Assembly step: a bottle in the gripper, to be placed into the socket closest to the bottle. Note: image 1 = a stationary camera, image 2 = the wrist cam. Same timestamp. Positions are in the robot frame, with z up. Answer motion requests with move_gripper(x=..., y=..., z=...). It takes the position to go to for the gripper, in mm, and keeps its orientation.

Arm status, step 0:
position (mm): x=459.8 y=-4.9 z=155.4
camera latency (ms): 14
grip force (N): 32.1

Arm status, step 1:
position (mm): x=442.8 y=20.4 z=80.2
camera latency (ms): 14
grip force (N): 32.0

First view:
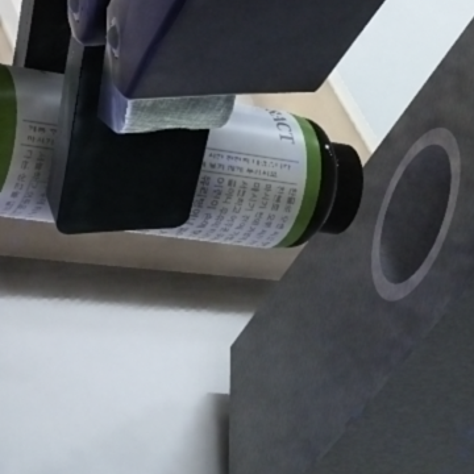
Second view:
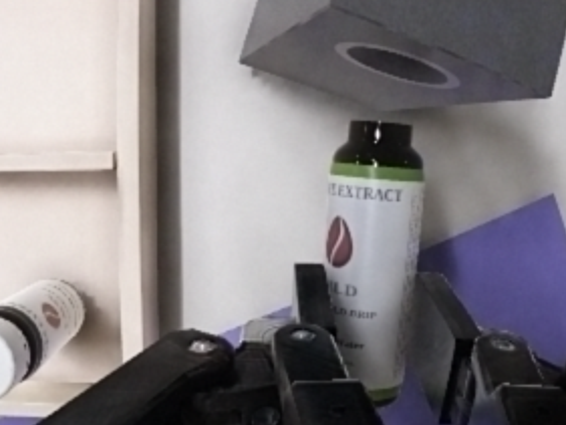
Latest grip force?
32.0 N
